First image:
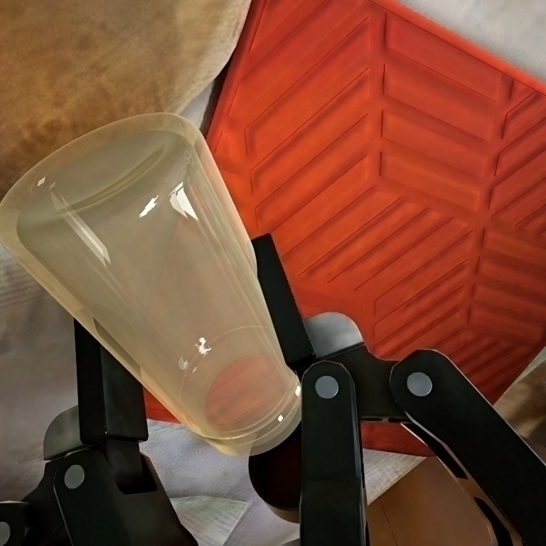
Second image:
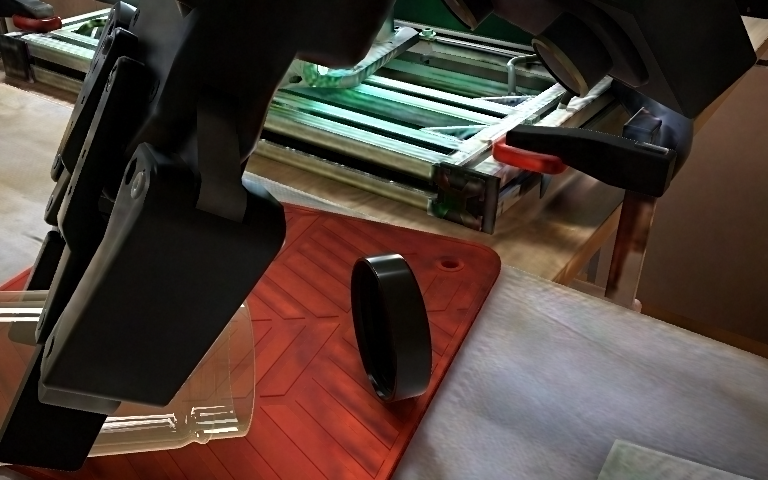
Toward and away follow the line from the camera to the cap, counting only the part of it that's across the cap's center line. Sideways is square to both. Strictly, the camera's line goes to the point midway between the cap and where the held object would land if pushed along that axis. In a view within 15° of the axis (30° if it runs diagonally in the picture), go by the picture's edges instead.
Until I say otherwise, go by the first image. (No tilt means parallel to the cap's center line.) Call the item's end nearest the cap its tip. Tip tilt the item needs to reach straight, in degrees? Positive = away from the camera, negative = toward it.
-10°
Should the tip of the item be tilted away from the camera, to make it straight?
No
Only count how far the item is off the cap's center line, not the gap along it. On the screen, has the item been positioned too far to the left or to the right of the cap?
It has been positioned too far to the left.
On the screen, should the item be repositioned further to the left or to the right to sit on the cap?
It should be repositioned further to the right.
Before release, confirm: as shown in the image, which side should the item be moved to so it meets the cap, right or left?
Right
